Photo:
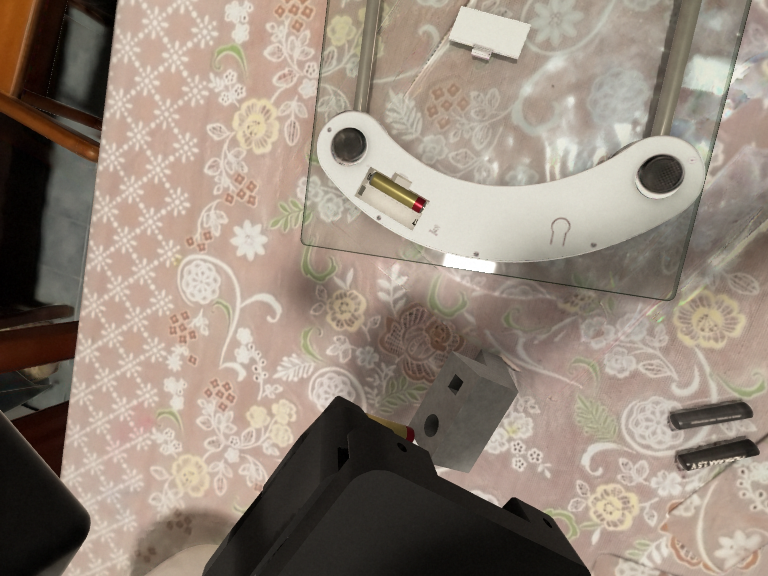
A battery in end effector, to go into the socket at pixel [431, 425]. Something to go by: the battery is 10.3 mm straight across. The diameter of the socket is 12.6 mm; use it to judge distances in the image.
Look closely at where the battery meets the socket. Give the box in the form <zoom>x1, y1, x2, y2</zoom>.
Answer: <zoom>360, 400, 460, 500</zoom>
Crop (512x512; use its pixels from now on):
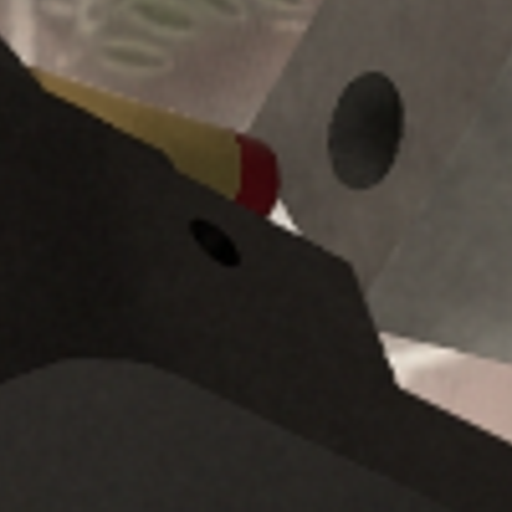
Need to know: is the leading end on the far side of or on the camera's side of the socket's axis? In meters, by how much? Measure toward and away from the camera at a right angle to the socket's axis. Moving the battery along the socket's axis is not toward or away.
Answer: 0.0056 m to the far side
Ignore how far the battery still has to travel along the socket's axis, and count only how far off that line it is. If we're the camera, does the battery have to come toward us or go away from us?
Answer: toward us
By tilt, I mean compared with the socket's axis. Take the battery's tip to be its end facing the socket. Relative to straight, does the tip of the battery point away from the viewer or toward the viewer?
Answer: away
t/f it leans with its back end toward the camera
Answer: true
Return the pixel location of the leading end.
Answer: (258, 189)
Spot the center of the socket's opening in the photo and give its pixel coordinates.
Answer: (365, 130)
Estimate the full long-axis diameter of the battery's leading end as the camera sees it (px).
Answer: 92
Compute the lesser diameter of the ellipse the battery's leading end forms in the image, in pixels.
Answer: 60
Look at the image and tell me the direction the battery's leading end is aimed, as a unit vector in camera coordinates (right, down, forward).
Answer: [0.73, 0.43, 0.53]
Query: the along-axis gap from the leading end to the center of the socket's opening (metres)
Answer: 0.0083
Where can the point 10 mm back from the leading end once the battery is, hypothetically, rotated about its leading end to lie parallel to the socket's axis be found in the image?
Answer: (185, 169)
